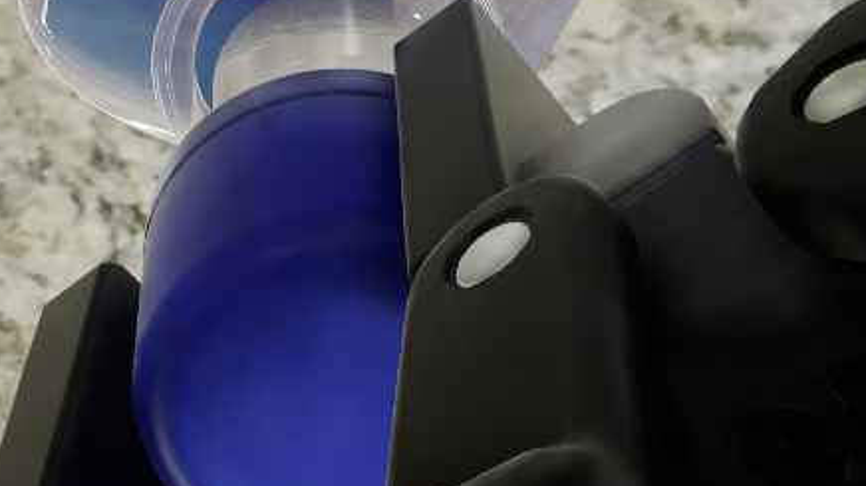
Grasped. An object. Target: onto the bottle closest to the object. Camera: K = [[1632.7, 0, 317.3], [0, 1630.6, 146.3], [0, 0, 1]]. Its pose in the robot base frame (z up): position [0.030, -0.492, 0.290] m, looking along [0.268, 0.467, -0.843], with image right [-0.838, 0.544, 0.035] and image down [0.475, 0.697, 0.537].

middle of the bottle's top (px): (338, 186)
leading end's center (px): (338, 239)
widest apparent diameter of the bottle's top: 301 px
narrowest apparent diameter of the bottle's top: 249 px
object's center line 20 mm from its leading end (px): (349, 389)
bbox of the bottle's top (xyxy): [187, 54, 489, 305]
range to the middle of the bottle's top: 13.7 cm
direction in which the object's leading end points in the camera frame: [-0.03, -0.47, 0.88]
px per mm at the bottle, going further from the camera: 9.9
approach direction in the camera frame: [-0.03, -0.54, 0.84]
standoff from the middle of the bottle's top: 7.3 mm
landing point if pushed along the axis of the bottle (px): (334, 188)
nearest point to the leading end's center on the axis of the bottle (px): (343, 236)
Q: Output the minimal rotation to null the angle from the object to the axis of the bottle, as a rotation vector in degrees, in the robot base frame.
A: [-4, 2, 0]
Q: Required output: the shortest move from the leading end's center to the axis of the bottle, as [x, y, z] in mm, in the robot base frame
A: [-0.5, 0.0, 0.0]
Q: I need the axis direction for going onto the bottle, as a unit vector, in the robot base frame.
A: [0.00, 0.00, -1.00]
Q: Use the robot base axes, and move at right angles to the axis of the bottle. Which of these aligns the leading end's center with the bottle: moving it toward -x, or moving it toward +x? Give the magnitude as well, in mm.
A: -x, 0.5 mm
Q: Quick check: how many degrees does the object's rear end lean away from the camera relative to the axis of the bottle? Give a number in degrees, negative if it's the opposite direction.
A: -5
